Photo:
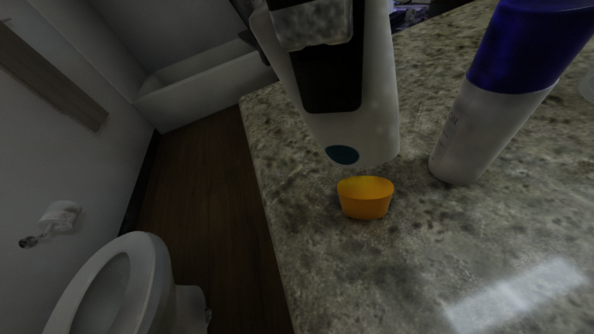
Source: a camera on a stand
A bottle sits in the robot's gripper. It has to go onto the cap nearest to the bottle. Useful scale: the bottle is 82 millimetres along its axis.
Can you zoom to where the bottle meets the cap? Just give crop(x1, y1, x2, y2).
crop(270, 70, 430, 230)
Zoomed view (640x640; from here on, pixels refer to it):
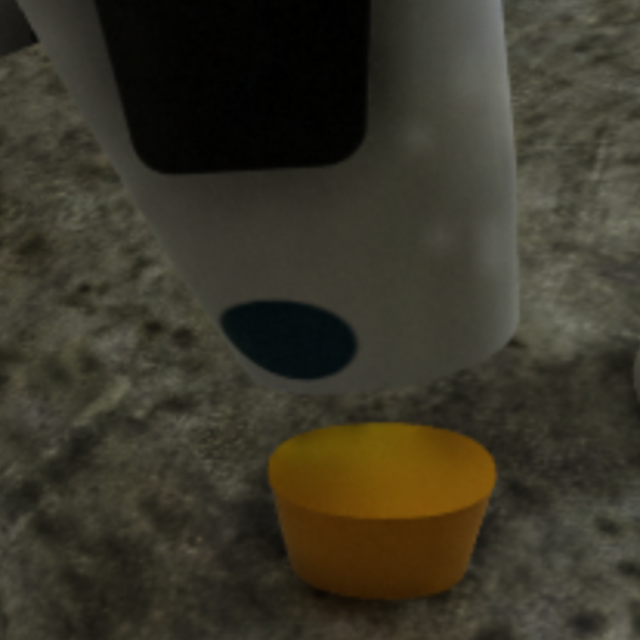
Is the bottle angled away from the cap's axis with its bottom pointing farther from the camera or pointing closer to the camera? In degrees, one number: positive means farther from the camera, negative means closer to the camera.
3.6
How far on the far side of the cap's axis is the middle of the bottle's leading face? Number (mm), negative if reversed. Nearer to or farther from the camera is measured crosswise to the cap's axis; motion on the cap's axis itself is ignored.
-0.4
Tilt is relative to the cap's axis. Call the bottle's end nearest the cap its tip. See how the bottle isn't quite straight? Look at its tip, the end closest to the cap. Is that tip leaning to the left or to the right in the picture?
Right
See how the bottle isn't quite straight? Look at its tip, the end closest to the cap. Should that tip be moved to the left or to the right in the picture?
Left
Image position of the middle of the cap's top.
(377, 468)
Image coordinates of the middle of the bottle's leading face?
(369, 334)
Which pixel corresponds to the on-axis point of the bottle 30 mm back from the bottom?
(314, 178)
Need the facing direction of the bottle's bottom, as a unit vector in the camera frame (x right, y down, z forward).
[0.45, 0.57, 0.69]
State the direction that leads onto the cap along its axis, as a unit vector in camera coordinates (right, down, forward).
[0.24, 0.63, 0.74]
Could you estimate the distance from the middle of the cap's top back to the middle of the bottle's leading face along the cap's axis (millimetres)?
35.9 mm
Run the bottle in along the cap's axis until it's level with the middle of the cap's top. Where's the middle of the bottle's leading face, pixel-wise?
(368, 470)
